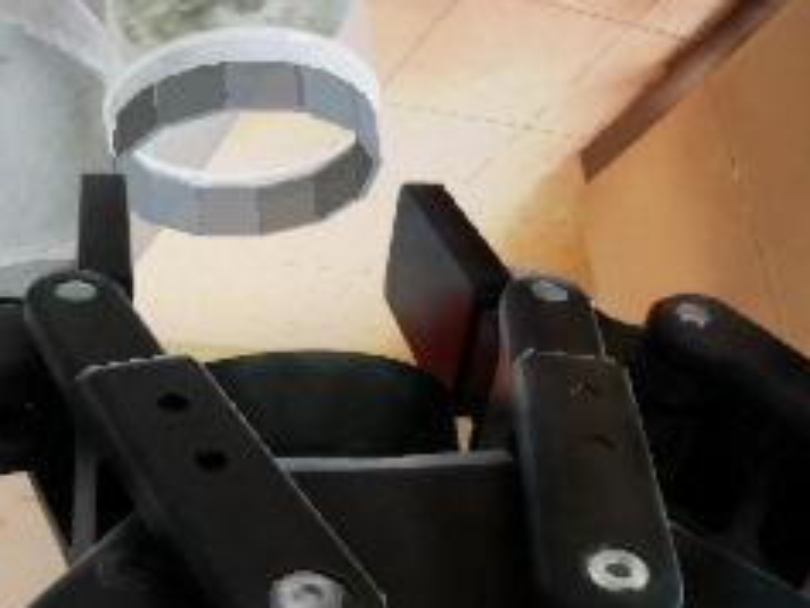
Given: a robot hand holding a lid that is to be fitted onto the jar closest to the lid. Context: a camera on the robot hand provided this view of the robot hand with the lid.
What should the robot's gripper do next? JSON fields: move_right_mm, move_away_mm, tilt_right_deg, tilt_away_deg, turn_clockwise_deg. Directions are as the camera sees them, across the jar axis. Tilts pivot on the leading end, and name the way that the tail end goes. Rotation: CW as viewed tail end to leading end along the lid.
{"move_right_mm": -2.3, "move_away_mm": 4.6, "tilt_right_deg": -1, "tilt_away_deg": 7, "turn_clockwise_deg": 0}
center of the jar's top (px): (246, 178)
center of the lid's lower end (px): (277, 430)
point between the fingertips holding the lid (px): (256, 229)
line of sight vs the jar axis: 61 deg
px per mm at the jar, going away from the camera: 3.0
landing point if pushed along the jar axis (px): (259, 163)
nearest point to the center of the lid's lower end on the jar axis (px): (262, 439)
